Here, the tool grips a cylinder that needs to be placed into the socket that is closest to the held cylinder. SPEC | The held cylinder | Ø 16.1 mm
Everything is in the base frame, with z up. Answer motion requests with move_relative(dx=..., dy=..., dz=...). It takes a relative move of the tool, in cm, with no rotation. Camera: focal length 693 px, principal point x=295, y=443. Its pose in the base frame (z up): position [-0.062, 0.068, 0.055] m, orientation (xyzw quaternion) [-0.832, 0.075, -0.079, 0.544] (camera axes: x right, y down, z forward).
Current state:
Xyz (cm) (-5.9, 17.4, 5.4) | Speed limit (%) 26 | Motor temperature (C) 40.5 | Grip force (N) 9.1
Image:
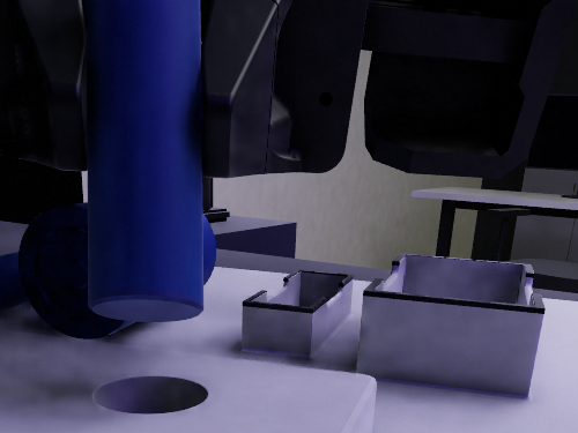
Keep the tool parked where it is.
move_relative(dx=0.0, dy=0.0, dz=0.0)
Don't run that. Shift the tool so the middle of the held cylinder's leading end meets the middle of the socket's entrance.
move_relative(dx=0.0, dy=0.0, dz=-1.2)
